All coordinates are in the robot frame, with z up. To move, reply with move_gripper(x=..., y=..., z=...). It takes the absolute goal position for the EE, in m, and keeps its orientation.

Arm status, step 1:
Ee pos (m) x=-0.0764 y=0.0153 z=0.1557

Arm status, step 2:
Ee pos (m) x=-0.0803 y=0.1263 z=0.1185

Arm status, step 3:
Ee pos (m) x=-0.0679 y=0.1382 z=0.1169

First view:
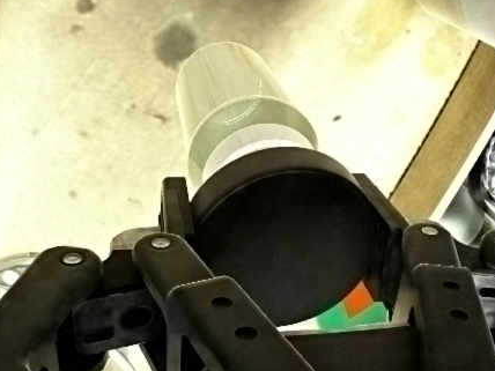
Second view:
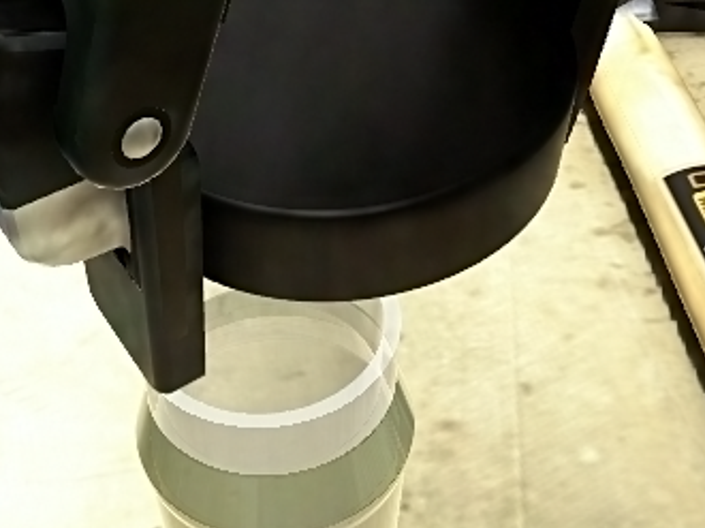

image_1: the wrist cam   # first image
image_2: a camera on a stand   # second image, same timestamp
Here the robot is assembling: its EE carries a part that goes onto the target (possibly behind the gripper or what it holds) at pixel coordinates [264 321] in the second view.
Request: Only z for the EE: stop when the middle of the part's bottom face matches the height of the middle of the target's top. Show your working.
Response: Now at x=-0.0679 y=0.1382 z=0.1169
Move by x=0.0000 y=0.0000 z=-0.0330
x: -0.0679 + 0.0000 = -0.0679
y: 0.1382 + 0.0000 = 0.1382
z: 0.1169 - 0.0330 = 0.0839
So: move_gripper(x=-0.0679, y=0.1382, z=0.0839)

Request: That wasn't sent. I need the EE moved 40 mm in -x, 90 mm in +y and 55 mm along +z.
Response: move_gripper(x=-0.1079, y=0.2282, z=0.1719)
